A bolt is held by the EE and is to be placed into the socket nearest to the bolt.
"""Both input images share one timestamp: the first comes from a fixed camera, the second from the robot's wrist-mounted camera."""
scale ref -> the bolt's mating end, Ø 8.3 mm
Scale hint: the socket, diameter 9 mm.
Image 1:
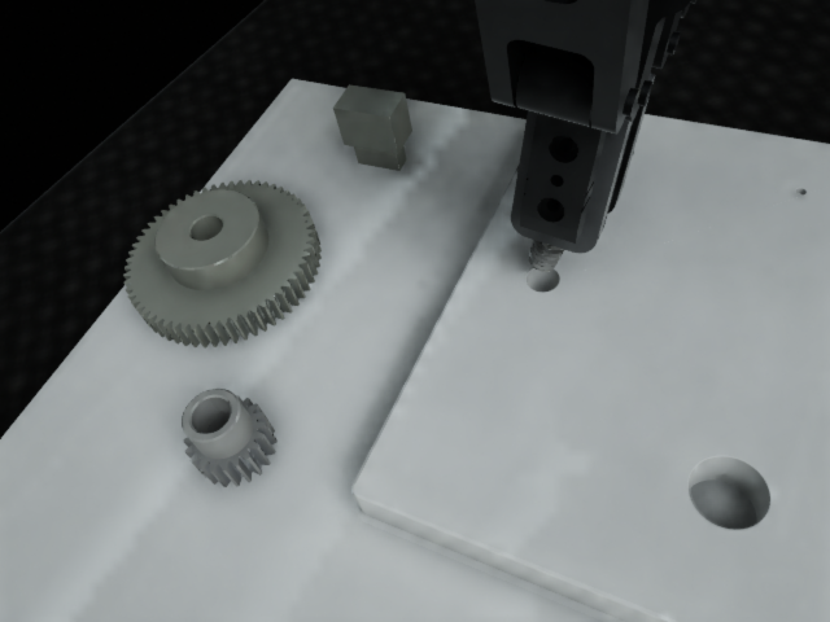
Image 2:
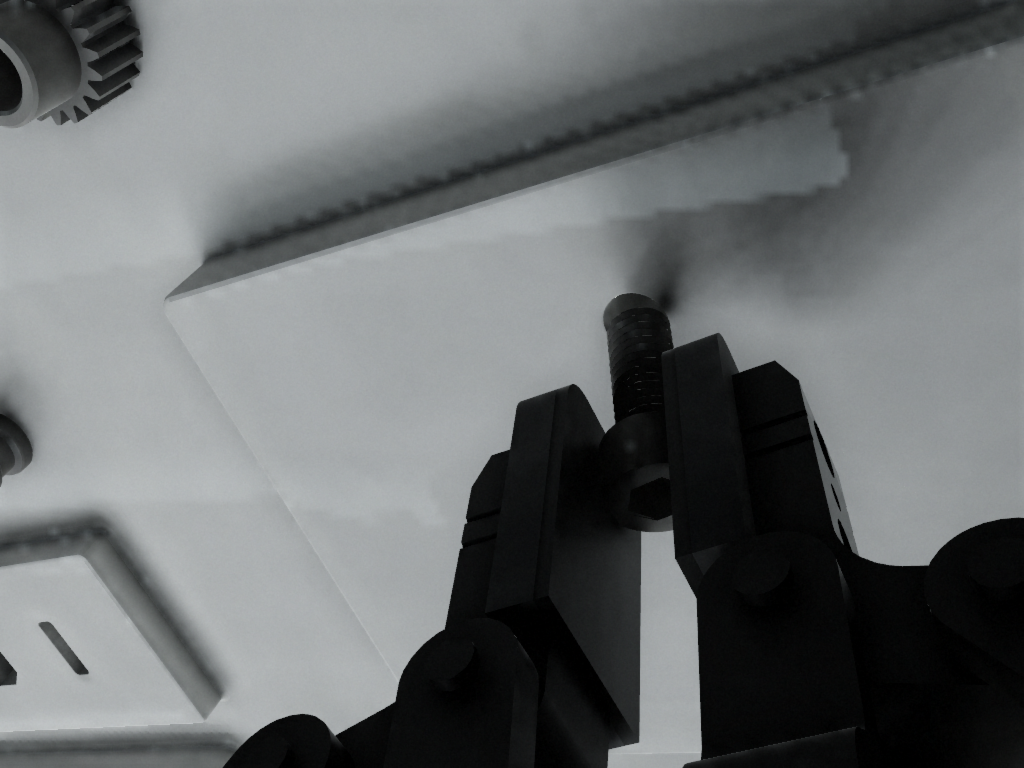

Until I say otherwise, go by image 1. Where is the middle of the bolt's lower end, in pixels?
(540, 261)

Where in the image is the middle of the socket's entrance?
(542, 278)

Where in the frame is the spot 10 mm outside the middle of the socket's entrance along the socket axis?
(542, 255)

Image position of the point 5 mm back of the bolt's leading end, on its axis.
(547, 249)

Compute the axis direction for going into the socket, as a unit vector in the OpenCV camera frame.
[0.15, 0.58, 0.80]

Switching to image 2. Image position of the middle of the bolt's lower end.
(638, 328)

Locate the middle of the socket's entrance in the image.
(635, 323)

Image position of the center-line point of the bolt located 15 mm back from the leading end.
(648, 413)

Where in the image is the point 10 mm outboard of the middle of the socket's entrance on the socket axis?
(614, 363)

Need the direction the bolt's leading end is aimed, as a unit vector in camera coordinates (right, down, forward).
[-0.01, -0.72, 0.69]

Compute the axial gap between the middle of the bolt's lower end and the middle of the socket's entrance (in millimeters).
4.4

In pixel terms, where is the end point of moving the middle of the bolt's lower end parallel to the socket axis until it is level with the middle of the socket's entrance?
(647, 311)

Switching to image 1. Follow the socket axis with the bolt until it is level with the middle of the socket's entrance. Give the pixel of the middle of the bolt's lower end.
(541, 271)

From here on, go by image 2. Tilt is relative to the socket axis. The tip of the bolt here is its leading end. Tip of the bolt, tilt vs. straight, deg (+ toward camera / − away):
3°

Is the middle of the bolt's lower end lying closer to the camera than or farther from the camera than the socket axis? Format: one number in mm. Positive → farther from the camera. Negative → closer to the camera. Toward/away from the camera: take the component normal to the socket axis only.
-2.5

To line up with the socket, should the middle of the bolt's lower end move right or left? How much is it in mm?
0.6 mm left

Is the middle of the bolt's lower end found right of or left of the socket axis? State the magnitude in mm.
0.6 mm right

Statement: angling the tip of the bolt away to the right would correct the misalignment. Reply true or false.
true

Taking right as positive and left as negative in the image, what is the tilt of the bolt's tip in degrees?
-23°
